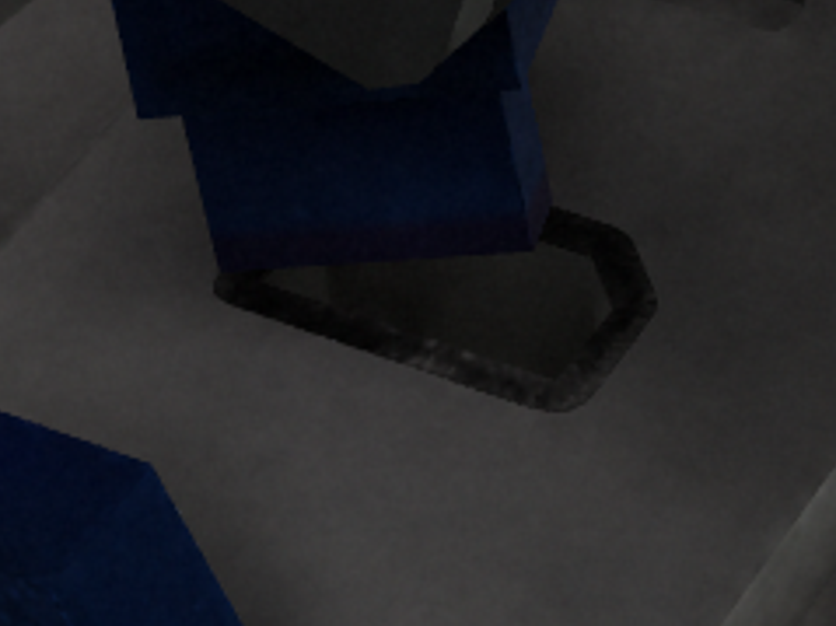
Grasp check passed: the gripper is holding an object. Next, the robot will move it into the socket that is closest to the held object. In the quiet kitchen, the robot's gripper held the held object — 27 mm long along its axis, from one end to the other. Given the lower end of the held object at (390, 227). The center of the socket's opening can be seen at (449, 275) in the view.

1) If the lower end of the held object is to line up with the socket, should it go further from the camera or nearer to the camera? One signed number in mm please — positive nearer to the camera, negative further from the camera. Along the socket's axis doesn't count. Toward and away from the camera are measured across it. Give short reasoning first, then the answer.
Lower end at (390, 227), socket at (449, 275)
Gap along the axis ≈ 2.6 mm
Pushed straight in, it lands at (394, 262)
Its miss has a component of 19.5 px further from the camera
Scale that way ≈ 12.22 px/mm
Offset = 19.5 / 12.22 = 1.6 mm
=> 1.6
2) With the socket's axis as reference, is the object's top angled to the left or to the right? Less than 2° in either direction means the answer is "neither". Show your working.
Lower end at (390, 227)
10 mm back along its center line: (356, 67)
If it were straight, that would be at (373, 88)
The difference has a component of 14.6 px to the left
At about 18.78 px/mm, that's 14.6 / 18.78 = 0.8 mm
Its top leans asin(0.8 / 10) = 5° that way, so its lower end points to the right
=> left
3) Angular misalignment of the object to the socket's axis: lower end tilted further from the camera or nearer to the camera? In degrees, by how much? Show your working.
Lower end at (390, 227)
10 mm back along its center line: (356, 67)
If it were straight, that would be at (373, 88)
The difference has a component of 28.2 px further from the camera
At about 12.03 px/mm, that's 28.2 / 12.03 = 2.3 mm
Its top leans asin(2.3 / 10) = 13° that way, so its lower end points nearer to the camera
=> nearer, 13°
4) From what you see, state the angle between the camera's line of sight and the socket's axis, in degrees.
47°
